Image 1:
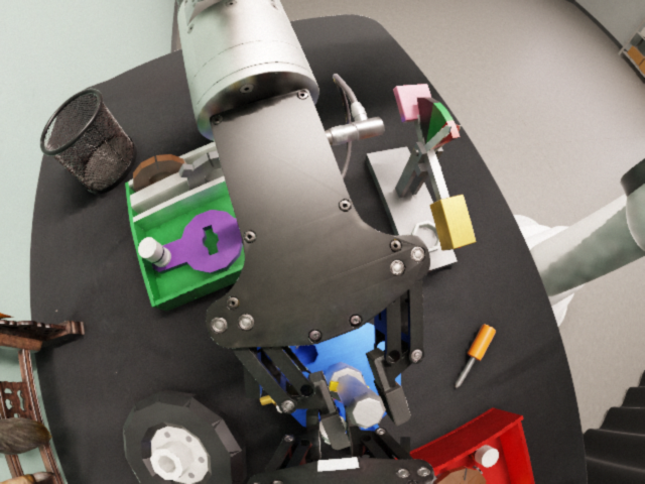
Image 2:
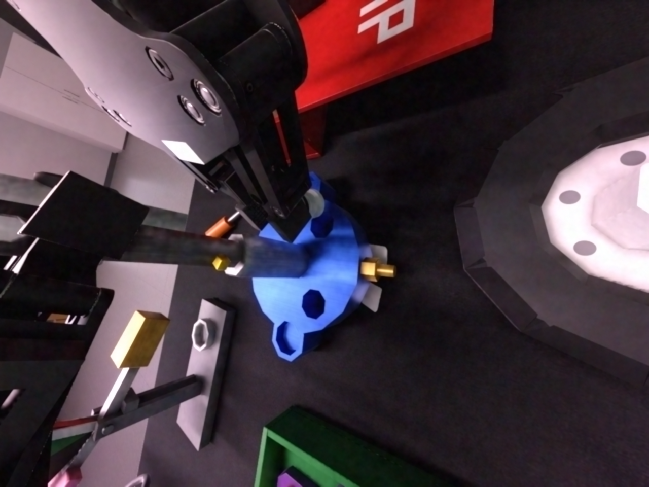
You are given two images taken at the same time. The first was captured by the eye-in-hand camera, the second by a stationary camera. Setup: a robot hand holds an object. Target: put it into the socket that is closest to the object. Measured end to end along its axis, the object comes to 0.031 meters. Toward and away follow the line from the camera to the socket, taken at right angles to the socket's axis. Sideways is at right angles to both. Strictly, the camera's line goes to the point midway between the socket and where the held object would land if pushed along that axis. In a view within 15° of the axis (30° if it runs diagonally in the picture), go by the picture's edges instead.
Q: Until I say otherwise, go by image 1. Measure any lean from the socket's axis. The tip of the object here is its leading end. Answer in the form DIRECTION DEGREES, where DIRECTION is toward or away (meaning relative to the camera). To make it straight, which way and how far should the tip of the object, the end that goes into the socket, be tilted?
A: toward 27
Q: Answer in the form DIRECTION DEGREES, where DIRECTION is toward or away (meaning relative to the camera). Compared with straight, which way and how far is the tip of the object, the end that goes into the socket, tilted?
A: away 27
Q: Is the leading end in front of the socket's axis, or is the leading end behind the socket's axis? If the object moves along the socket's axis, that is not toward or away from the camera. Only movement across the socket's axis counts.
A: behind
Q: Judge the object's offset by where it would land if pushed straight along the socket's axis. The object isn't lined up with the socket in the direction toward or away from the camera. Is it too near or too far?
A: Too far
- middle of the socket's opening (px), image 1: (329, 415)
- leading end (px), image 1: (333, 433)
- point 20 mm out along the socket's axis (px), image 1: (330, 422)
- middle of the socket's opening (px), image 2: (321, 224)
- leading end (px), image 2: (314, 202)
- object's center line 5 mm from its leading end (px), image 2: (309, 204)
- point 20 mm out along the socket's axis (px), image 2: (303, 217)
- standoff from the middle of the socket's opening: 13 mm
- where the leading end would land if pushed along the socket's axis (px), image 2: (325, 208)
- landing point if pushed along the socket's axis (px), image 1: (332, 429)
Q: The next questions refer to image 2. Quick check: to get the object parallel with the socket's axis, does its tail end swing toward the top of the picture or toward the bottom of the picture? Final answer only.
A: up
